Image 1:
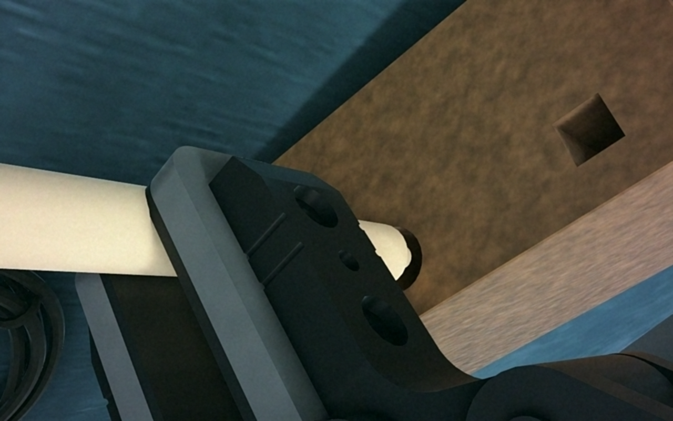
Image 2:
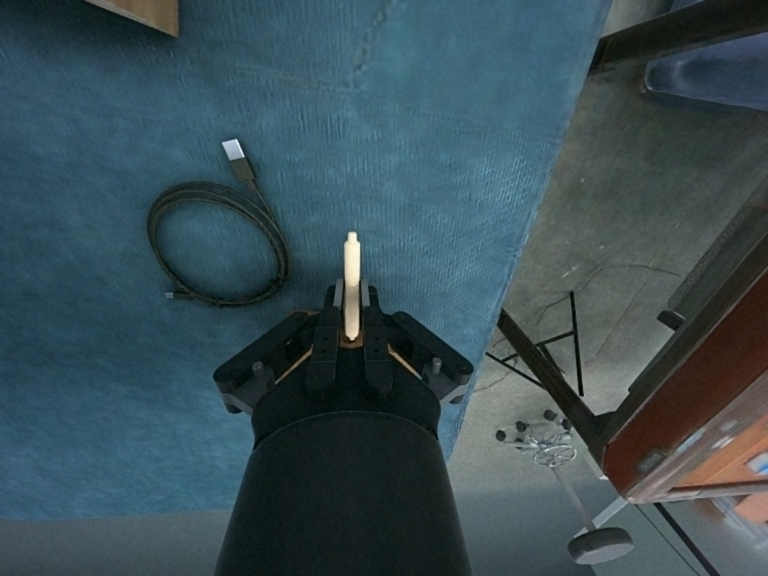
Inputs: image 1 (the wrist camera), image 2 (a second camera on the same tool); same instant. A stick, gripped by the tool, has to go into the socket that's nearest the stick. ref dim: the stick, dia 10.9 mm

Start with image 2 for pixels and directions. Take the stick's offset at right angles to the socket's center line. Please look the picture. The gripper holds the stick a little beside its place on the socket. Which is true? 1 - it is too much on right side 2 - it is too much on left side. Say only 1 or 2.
1

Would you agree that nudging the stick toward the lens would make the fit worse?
Yes

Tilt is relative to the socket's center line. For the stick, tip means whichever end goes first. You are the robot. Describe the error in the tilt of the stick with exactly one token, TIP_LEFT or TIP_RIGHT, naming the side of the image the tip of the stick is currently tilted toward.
TIP_RIGHT

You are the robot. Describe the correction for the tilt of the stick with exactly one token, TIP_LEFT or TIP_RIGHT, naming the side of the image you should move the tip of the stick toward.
TIP_LEFT

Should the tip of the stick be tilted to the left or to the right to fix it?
The tip should be tilted to the left.

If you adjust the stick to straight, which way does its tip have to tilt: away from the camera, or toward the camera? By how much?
Toward the camera, 2 degrees
